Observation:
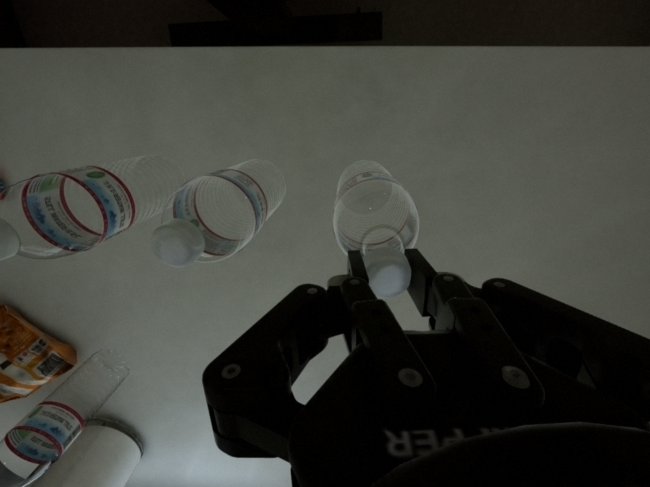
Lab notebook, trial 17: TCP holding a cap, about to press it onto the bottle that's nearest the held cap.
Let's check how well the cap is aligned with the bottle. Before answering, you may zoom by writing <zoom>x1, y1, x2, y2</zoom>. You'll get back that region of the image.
<zoom>340, 220, 450, 330</zoom>
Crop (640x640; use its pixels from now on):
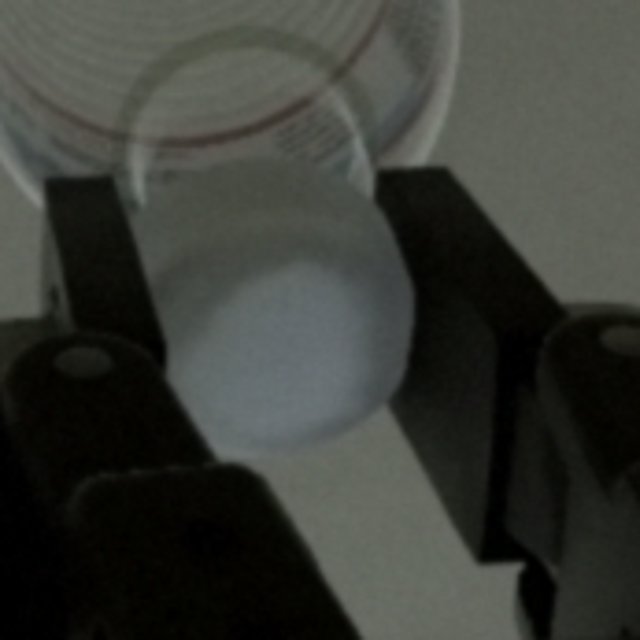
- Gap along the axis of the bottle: 3 mm
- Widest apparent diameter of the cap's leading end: 295 px
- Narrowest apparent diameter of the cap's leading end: 234 px
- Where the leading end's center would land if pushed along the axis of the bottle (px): (244, 263)
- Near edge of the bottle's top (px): (226, 94)

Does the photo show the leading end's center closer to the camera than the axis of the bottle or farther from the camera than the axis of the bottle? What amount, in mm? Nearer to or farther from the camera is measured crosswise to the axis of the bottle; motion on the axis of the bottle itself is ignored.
Farther, 7 mm
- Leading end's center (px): (249, 278)
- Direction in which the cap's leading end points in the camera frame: [-0.01, -0.50, 0.86]

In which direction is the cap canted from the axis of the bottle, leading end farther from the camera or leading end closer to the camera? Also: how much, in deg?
Closer, 8°

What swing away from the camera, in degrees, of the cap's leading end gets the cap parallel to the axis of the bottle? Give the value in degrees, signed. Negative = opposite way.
8
